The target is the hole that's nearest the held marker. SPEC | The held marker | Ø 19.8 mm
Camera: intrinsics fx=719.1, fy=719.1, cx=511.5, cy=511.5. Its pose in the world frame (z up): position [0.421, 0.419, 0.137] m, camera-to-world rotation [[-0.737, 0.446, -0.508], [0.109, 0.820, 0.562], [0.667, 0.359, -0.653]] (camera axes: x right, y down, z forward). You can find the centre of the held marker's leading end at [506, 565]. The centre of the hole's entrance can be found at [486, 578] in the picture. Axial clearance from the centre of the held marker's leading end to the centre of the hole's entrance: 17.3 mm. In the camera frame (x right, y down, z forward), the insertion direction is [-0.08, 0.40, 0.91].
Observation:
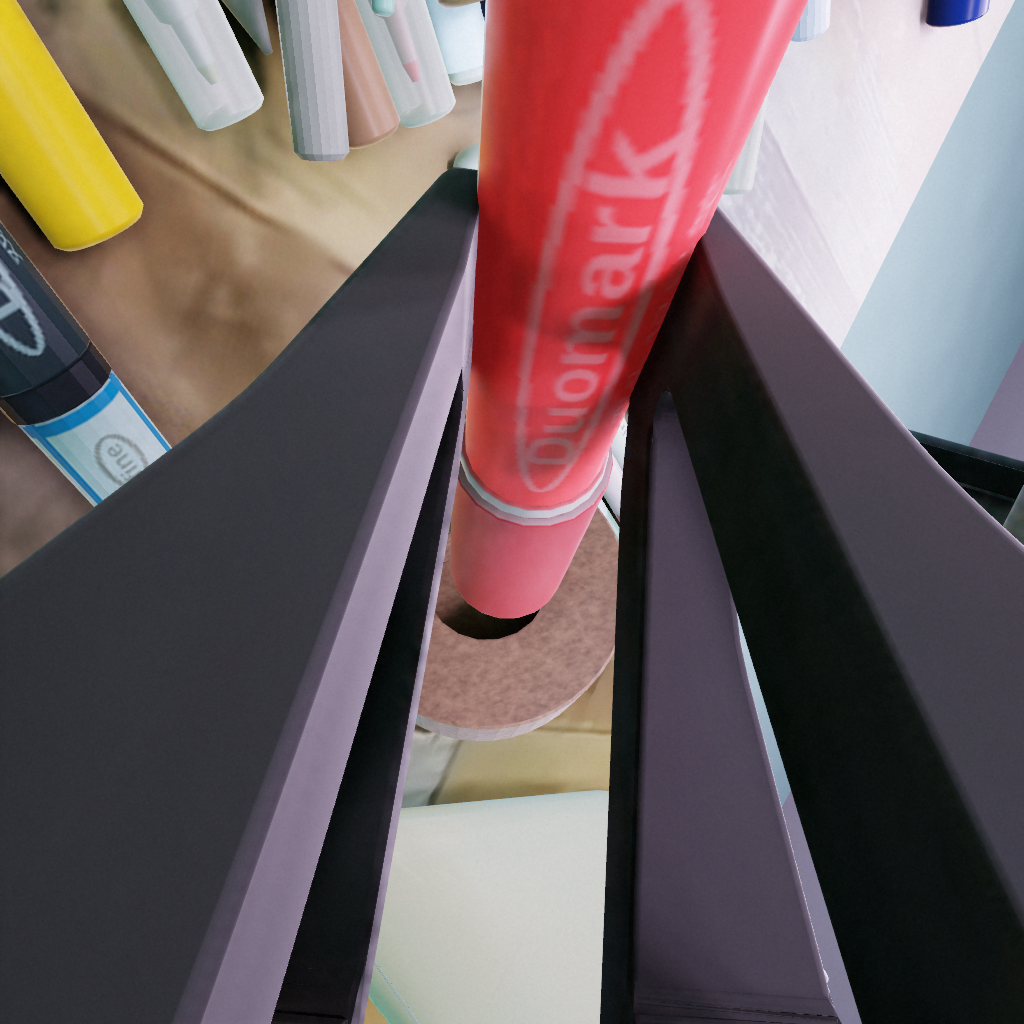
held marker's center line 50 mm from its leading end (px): [539, 424]
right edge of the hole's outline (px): [547, 591]
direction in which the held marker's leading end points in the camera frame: [-0.08, 0.39, 0.92]
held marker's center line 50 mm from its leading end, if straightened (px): [540, 421]
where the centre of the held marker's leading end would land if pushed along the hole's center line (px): [499, 593]
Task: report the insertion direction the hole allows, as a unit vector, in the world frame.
[-0.23, 0.83, -0.51]
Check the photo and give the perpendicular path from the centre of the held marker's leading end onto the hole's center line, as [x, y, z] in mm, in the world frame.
[0.2, -2.1, -3.4]
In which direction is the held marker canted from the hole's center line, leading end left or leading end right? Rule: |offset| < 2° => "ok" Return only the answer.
ok
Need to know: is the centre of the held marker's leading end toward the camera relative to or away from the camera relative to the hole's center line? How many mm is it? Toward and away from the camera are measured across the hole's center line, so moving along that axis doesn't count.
toward, 2.5 mm
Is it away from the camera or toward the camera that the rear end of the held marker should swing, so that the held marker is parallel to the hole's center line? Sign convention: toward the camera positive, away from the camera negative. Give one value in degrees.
-1
